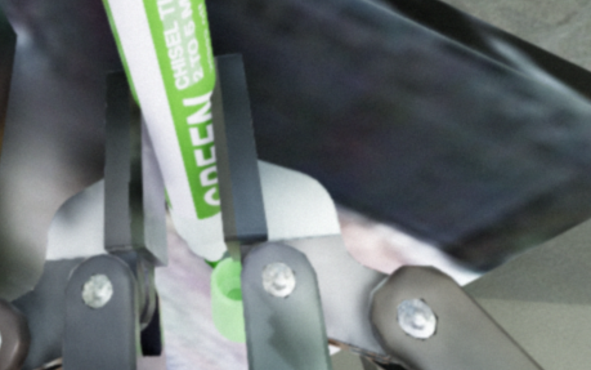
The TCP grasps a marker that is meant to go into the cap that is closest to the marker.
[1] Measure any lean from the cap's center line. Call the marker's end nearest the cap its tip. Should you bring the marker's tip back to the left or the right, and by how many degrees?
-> The left, 4.4°
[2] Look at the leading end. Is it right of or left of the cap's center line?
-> left
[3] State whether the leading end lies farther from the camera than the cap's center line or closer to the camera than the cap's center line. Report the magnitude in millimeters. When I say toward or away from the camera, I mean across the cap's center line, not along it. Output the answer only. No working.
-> 2.8 mm closer
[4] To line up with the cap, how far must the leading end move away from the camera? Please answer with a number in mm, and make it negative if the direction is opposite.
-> 2.8
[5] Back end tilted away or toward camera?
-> toward
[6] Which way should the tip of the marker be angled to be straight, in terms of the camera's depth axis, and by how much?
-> Toward the camera, 1.8°
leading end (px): x=213, y=261
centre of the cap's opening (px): x=237, y=280
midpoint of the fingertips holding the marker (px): x=180, y=86
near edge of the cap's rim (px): x=239, y=301
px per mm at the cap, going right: 3.2
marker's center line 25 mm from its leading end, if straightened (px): x=208, y=208
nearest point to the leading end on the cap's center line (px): x=236, y=252
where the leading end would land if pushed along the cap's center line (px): x=216, y=288
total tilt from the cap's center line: 4.7°
